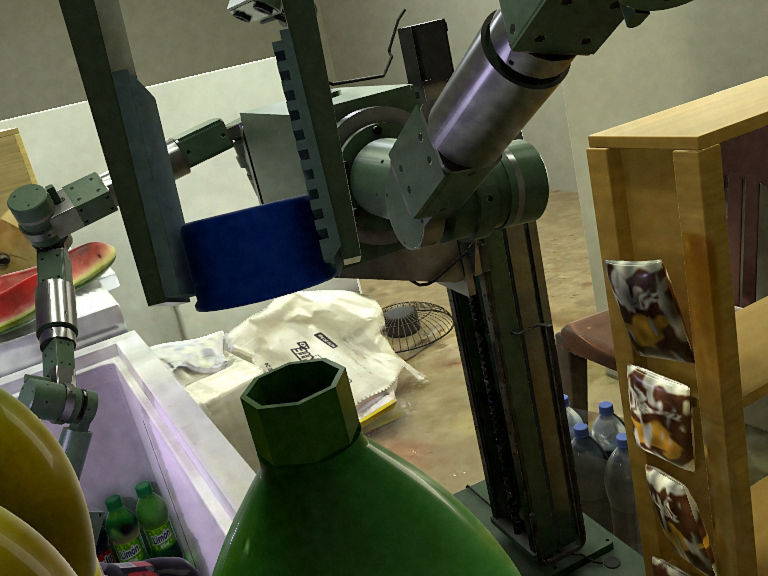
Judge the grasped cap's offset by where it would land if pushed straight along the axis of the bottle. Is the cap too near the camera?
Yes
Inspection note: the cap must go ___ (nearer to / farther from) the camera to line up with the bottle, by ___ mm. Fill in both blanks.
Farther from, 4.4 mm
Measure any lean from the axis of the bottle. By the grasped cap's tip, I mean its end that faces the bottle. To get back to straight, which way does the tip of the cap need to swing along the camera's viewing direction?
Away from the camera
